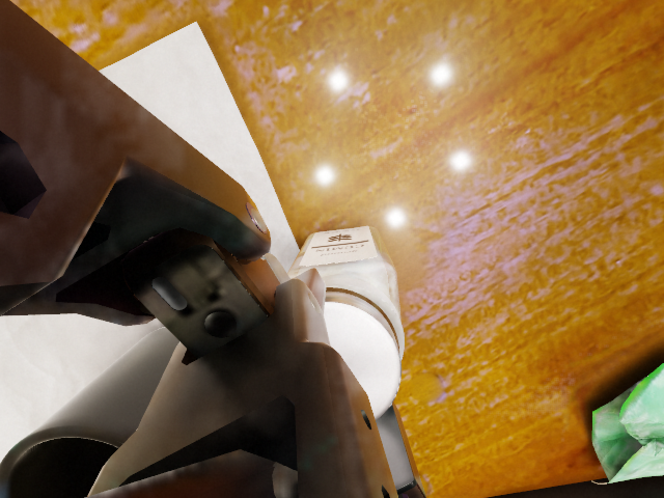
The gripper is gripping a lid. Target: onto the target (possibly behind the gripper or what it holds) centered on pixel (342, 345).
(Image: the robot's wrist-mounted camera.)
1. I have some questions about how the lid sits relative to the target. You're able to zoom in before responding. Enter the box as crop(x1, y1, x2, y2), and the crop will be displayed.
crop(220, 230, 460, 470)
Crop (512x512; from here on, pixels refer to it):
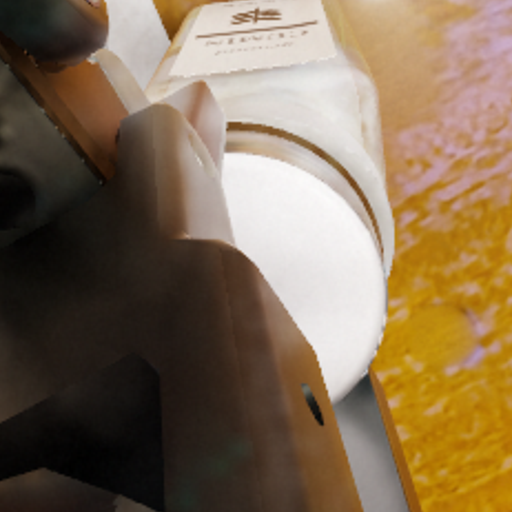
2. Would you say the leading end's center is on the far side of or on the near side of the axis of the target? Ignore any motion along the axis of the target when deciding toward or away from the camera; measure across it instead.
Far side
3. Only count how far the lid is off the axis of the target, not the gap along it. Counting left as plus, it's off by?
3.8 mm
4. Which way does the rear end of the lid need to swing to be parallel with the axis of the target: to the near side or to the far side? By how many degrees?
5° to the far side
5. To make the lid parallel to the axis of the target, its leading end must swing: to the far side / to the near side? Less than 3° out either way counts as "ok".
Near side
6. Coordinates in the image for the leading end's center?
(236, 262)
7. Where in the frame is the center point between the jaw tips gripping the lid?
(229, 266)
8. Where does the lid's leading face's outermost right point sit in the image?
(382, 273)
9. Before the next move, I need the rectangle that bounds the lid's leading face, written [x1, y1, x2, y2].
[92, 121, 382, 395]
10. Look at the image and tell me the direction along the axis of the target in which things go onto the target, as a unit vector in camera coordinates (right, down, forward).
[0.05, -0.23, 0.97]
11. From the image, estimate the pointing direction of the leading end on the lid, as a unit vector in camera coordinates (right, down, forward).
[0.04, -0.15, 0.99]
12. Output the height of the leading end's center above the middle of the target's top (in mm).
2.4
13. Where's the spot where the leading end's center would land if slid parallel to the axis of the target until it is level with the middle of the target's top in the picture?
(237, 254)
